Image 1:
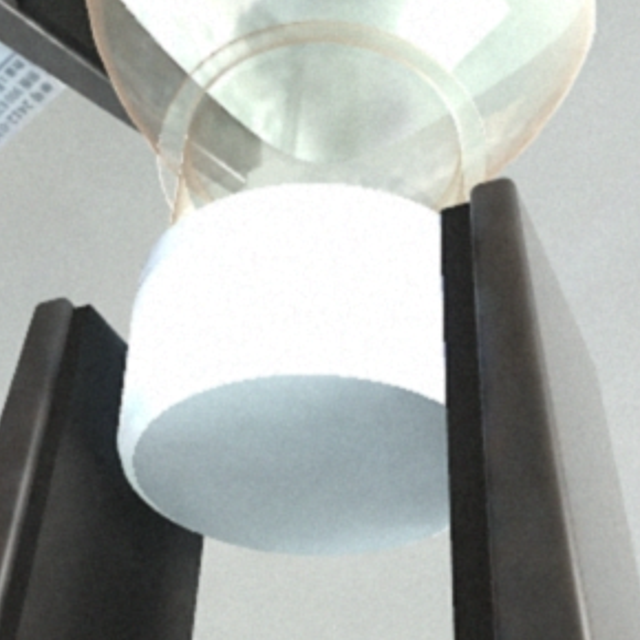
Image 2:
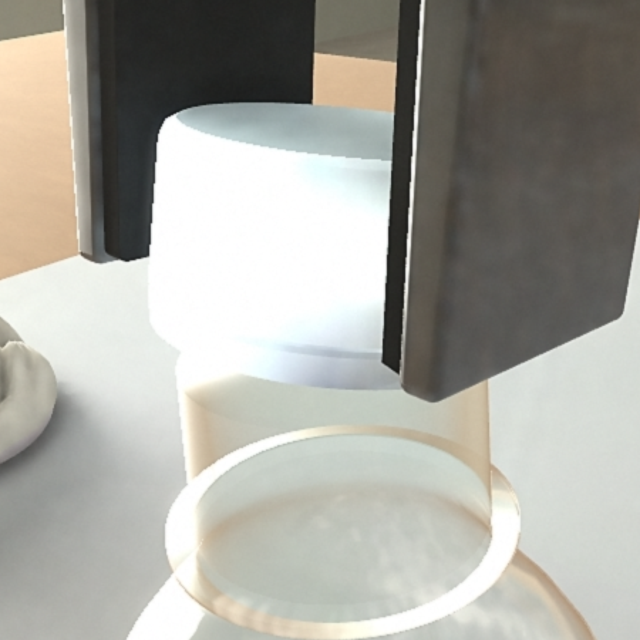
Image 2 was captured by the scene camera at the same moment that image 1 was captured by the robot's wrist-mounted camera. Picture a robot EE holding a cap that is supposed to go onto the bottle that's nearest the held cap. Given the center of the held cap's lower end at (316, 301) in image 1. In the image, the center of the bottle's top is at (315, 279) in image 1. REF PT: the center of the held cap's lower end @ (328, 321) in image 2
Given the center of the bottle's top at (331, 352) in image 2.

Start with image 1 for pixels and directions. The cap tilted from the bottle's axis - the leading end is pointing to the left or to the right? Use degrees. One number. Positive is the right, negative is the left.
-2

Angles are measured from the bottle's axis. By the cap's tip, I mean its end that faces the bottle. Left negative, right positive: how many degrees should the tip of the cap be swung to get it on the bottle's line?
2°

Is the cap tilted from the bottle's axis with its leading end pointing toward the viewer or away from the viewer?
toward

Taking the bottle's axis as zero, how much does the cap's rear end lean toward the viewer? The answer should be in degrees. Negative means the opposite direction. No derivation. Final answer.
-10
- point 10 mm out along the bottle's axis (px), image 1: (311, 345)
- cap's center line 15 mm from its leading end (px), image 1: (313, 424)
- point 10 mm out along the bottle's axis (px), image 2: (325, 264)
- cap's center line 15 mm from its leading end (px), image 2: (342, 182)
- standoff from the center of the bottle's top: 3 mm
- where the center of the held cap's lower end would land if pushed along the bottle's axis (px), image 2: (330, 351)
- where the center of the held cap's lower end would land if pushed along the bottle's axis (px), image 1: (317, 279)

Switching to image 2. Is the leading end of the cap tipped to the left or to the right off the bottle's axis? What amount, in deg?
left, 9°

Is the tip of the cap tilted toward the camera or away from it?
toward
